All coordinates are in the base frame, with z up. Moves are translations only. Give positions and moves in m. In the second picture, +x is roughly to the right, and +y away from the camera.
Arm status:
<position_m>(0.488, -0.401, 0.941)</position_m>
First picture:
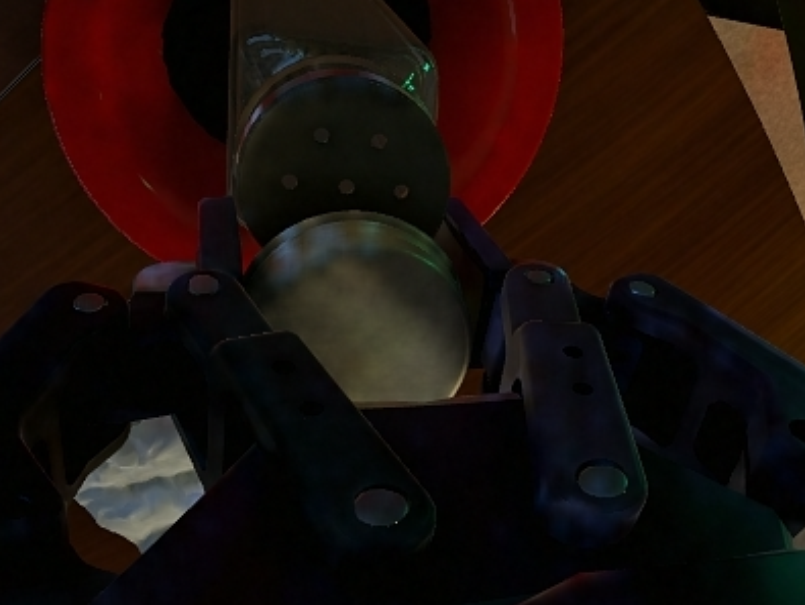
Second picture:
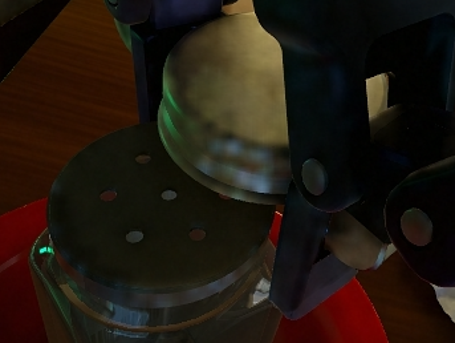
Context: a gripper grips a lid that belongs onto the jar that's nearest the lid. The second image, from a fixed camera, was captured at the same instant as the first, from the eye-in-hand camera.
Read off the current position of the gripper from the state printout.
(0.488, -0.401, 0.941)

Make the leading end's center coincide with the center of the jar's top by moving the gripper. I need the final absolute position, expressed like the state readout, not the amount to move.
(0.469, -0.418, 0.935)
